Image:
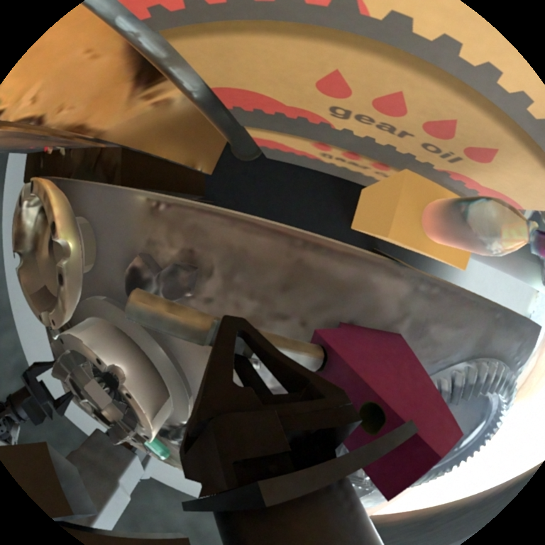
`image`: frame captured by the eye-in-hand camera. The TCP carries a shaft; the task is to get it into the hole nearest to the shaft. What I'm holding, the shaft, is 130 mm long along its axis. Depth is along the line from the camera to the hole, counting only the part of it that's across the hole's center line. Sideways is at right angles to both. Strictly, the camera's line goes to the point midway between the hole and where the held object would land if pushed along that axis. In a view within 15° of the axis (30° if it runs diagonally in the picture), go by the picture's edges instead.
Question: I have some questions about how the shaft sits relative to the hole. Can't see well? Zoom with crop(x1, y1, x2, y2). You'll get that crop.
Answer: crop(210, 290, 350, 430)
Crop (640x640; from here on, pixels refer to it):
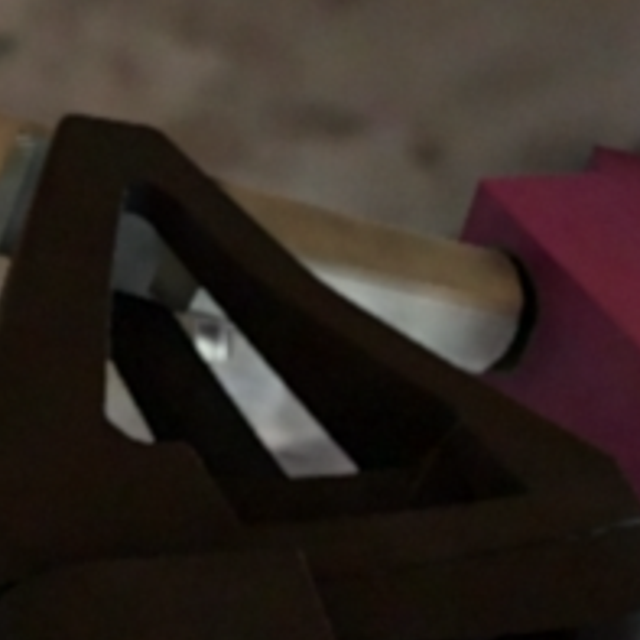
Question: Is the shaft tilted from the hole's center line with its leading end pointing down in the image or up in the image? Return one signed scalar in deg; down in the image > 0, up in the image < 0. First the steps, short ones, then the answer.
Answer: Leading end at (488,313)
50 mm back along its center line: (195,245)
If it were straight, that would be at (186,338)
The difference has a component of 92.7 px up in the image
At about 7.1 px/mm, that's 92.7 / 7.1 = 13.1 mm
Its rear end leans asin(13.1 / 50) = 15° that way, so its leading end points down in the image
So: 15
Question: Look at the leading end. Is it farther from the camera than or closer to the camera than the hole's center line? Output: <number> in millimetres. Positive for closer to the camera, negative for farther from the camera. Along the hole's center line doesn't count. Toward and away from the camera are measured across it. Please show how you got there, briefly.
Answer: Leading end at (488,313), hole at (498,310)
Gap along the axis ≈ 3.6 mm
Pushed straight in, it lands at (506,311)
Its miss has a component of 7.5 px closer to the camera
Scale that way ≈ 3.62 px/mm
Offset = 7.5 / 3.62 = 2.1 mm
So: 2.1
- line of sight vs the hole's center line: 54°
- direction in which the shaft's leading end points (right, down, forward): [0.89, 0.34, 0.30]
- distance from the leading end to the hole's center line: 2.1 mm
